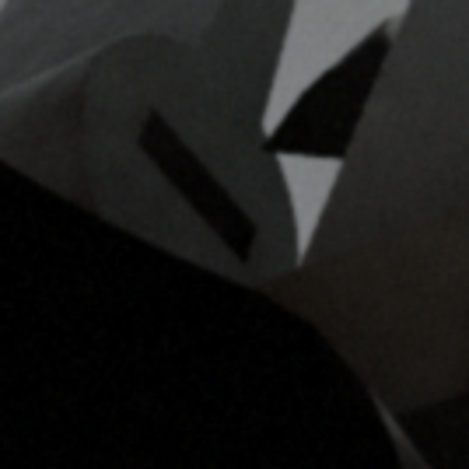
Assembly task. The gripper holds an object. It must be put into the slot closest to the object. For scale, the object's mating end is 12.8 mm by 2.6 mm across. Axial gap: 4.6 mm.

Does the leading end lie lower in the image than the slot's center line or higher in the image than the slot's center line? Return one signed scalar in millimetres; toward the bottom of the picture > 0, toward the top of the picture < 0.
-0.7
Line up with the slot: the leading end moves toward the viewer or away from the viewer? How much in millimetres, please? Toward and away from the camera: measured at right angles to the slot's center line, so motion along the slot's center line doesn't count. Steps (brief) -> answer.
Leading end at x=259, y=151, slot at x=199, y=187
Gap along the axis ≈ 4.6 mm
Pushed straight in, it lands at x=216, y=170
Its miss has a component of 22.9 px away from the viewer
Scale that way ≈ 6.4 px/mm
Offset = 22.9 / 6.4 = 3.6 mm
Final answer: toward, 3.6 mm
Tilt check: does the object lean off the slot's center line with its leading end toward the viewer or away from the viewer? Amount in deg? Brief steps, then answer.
If it were straight, the object would be seen about 60° from end-on
It's seen about 56° from end-on
Its back end leans 60 - 56 = 4° toward the viewer, so its leading end points away from the viewer
Final answer: away, 4°
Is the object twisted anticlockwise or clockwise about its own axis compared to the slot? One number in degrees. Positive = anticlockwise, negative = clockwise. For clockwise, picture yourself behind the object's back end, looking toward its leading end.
-6
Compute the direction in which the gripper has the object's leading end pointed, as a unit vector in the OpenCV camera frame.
[-0.83, 0.35, 0.43]
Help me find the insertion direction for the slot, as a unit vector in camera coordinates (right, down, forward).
[-0.84, 0.40, 0.35]
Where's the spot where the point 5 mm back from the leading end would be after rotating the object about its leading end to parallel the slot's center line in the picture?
x=307, y=129
